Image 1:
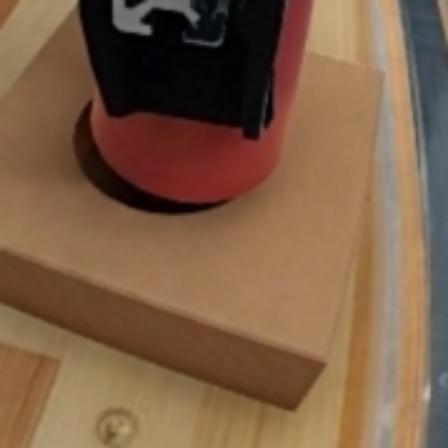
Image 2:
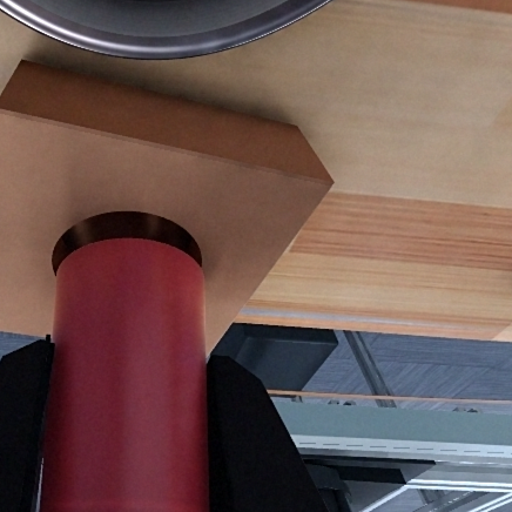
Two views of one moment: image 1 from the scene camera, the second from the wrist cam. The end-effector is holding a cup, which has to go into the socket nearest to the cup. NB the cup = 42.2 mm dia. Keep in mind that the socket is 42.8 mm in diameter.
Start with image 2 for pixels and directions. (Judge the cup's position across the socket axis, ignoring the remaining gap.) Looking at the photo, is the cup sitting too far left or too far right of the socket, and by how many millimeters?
Too far right, 1 mm

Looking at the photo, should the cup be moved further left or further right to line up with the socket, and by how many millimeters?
Further left, 1 mm
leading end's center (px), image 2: [130, 283]

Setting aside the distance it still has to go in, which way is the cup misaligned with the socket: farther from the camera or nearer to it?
Farther

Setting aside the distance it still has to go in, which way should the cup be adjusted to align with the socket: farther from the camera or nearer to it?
Nearer
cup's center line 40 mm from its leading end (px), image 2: [125, 448]
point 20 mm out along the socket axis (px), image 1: [172, 64]
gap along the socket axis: 3 mm
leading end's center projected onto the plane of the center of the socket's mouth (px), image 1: [188, 133]
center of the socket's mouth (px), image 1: [170, 134]

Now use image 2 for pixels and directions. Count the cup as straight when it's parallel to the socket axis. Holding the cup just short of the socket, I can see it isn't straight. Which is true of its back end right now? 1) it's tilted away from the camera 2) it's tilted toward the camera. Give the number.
1
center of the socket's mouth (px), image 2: [126, 266]
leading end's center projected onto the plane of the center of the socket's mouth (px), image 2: [130, 274]
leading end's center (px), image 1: [188, 123]
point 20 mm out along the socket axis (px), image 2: [126, 330]

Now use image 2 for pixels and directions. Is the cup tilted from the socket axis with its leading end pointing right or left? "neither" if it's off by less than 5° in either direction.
neither

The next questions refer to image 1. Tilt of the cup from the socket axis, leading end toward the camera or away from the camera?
away

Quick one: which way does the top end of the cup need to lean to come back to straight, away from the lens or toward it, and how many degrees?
Away from the lens, 2°

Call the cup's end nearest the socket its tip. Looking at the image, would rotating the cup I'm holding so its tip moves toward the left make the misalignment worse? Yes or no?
Yes

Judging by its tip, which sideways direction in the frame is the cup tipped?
Left
